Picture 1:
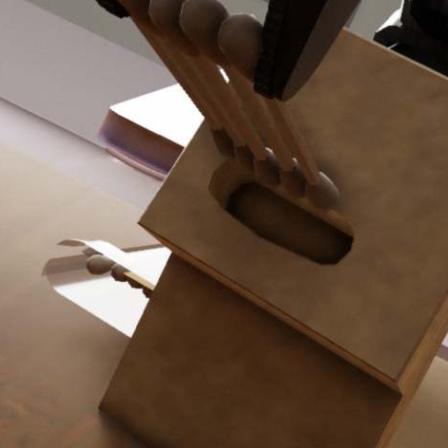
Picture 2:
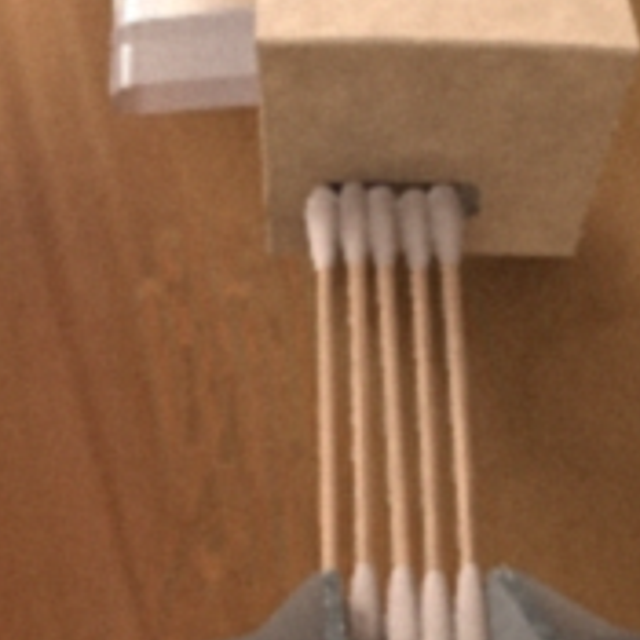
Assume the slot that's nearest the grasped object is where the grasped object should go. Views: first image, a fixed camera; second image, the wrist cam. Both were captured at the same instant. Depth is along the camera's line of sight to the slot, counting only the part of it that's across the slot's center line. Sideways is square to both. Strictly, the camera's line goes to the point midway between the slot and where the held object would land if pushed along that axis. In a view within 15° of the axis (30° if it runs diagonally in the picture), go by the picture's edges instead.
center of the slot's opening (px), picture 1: [278, 213]
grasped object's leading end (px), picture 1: [280, 178]
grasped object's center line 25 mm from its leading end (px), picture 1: [250, 130]
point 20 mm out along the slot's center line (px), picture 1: [256, 179]
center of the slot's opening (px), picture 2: [399, 202]
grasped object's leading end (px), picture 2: [384, 186]
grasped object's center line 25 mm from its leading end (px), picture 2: [392, 340]
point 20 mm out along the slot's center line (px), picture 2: [407, 319]
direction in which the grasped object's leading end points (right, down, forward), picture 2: [-0.01, -0.96, 0.30]
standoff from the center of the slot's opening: 1.0 mm
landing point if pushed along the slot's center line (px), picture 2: [384, 181]
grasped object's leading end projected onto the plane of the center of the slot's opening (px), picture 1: [281, 179]
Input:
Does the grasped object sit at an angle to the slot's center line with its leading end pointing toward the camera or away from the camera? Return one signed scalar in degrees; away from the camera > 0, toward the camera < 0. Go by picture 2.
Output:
-1
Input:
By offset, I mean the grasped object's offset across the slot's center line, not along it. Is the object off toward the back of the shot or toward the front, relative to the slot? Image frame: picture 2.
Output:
Toward the front
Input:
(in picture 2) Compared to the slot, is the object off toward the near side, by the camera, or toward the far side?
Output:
Toward the near side, 5.0 mm.
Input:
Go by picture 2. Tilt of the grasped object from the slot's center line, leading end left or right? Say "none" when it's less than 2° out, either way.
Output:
none
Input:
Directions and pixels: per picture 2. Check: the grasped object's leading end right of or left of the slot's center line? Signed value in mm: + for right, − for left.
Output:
-1.9
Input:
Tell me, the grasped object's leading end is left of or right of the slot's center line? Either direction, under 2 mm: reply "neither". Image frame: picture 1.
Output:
right
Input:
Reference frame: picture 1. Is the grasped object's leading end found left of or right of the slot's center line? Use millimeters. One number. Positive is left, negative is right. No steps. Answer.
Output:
-3.0
